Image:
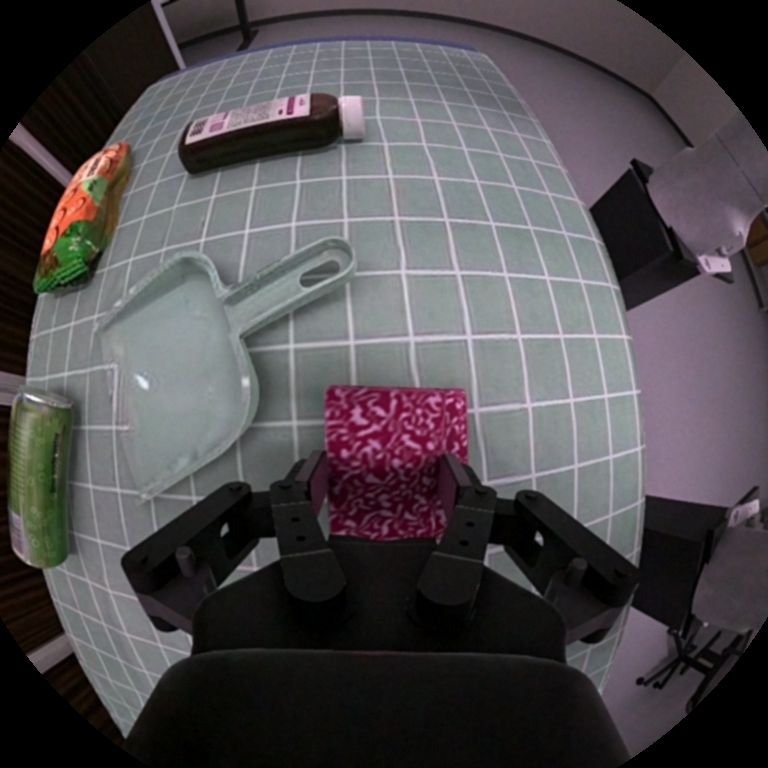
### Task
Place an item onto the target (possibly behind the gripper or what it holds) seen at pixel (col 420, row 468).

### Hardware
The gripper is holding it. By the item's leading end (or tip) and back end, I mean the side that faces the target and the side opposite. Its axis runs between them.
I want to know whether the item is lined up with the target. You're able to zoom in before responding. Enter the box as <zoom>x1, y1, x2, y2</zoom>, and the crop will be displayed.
<zoom>230, 310, 500, 580</zoom>
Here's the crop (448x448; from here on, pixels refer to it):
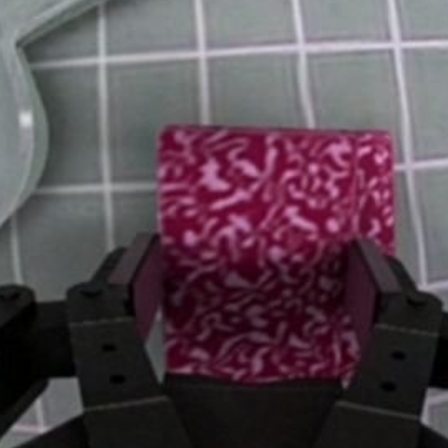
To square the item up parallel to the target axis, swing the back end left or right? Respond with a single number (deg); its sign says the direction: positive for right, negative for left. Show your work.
Leading end at (255,271)
10 mm back along its center line: (254,286)
If it were straight, that would be at (257,276)
The difference has a component of 2.6 px left
At about 3.52 px/mm, that's 2.6 / 3.52 = 0.7 mm
Its back end leans asin(0.7 / 10) = 4° that way, so its leading end points right
Final answer: 4
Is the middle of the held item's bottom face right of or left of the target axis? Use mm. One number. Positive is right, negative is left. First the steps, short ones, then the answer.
Leading end at (255,271), target at (316,263)
Gap along the axis ≈ 17.9 mm
Pushed straight on, it lands at (251,264)
Its miss has a component of 65.4 px left
Scale that way ≈ 2.93 px/mm
Offset = 65.4 / 2.93 = 22.3 mm
Final answer: -22.3
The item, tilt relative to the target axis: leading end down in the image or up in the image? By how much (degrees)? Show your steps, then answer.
Leading end at (255,271)
10 mm back along its center line: (254,286)
If it were straight, that would be at (257,276)
The difference has a component of 9.6 px down in the image
At about 3.43 px/mm, that's 9.6 / 3.43 = 2.8 mm
Its back end leans asin(2.8 / 10) = 16° that way, so its leading end points up in the image
Final answer: 16° up
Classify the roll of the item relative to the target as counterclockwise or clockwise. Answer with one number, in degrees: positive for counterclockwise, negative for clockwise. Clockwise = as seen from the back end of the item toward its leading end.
-1
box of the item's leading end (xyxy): [159, 123, 359, 387]
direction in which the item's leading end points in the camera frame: [0.01, -0.14, 0.99]
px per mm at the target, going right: 2.9
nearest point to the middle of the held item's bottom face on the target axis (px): (327,271)
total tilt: 17°
